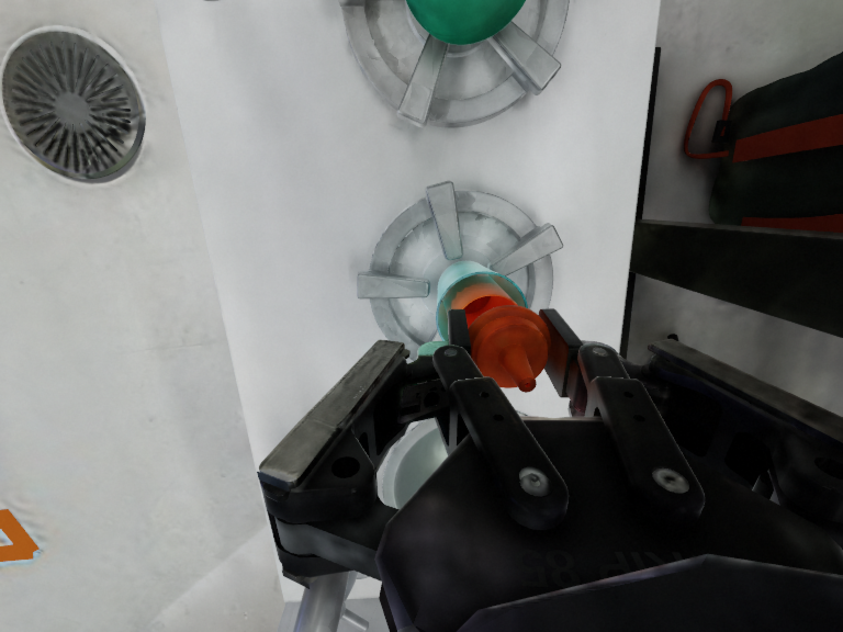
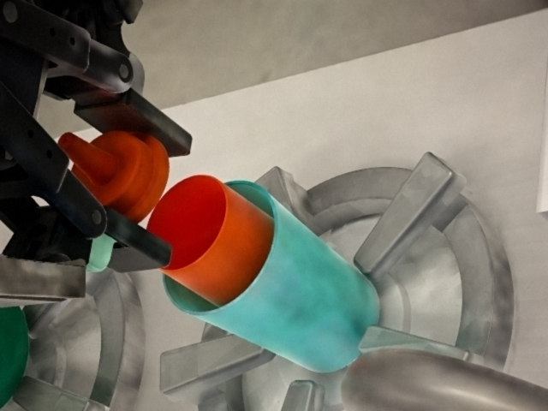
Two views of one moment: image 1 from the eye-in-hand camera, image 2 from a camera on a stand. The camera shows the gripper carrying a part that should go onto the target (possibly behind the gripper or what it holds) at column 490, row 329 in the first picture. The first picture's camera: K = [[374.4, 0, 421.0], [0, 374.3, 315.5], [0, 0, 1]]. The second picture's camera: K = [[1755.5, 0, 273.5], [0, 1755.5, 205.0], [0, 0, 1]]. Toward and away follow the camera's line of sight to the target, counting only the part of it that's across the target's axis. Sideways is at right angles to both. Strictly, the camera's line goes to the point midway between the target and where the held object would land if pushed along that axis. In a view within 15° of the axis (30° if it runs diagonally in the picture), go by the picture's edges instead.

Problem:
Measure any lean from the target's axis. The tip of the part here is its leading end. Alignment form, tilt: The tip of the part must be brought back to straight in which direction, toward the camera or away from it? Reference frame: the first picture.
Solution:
The tip must be brought back 5° away from the camera.

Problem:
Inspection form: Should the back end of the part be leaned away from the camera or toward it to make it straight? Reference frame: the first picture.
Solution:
The back end should be leaned 5° toward the camera.

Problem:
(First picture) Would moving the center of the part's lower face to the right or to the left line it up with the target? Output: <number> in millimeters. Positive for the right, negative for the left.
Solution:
-3

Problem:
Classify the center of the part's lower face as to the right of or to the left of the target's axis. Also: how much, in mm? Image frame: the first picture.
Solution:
3 mm right

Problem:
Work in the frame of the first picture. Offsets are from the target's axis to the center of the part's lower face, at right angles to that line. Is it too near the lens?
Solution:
Yes

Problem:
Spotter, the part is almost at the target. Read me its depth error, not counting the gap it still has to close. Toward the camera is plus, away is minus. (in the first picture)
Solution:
+2 mm
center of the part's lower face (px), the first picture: (505, 345)
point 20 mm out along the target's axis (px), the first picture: (498, 345)
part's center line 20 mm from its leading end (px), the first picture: (519, 370)
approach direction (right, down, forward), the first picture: [-0.02, -0.30, 0.95]
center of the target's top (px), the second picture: (184, 222)
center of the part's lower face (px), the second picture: (123, 184)
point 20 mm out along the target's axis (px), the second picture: (144, 196)
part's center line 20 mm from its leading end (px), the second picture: (85, 155)
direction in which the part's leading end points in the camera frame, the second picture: [0.53, 0.44, 0.72]
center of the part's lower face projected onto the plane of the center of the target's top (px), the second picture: (178, 220)
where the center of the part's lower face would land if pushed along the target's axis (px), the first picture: (492, 324)

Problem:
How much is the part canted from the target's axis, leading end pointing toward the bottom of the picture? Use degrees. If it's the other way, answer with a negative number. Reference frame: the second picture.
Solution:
+4

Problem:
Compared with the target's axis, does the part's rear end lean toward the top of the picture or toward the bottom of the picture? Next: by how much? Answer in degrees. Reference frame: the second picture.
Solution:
4° up
